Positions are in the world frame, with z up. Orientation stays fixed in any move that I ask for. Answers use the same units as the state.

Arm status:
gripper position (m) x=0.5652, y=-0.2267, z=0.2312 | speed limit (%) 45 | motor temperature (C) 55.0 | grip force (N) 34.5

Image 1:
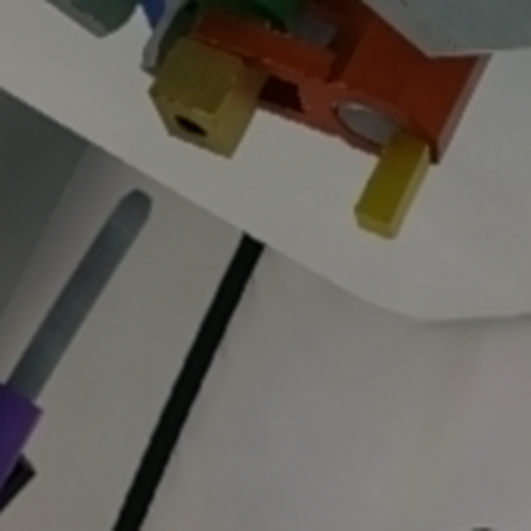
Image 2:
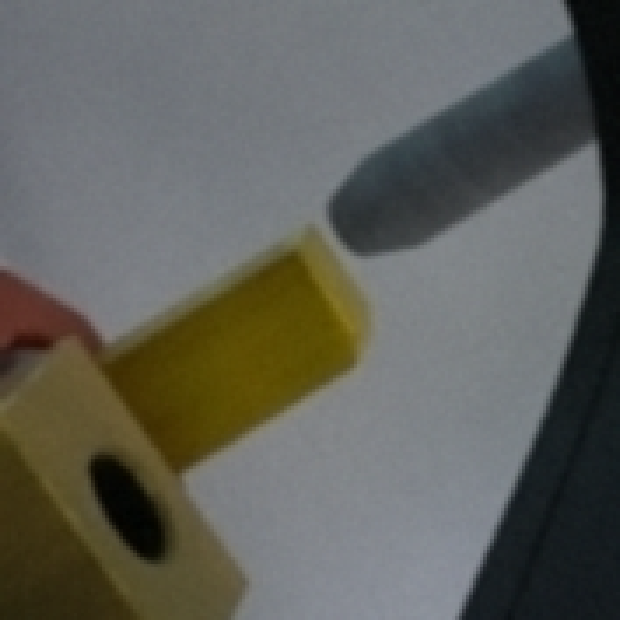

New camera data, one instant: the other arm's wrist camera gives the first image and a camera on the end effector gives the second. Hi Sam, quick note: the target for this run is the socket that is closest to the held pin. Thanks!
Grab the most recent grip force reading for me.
34.5 N
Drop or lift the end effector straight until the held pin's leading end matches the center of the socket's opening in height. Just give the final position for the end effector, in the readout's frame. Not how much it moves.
x=0.5652, y=-0.2267, z=0.2096
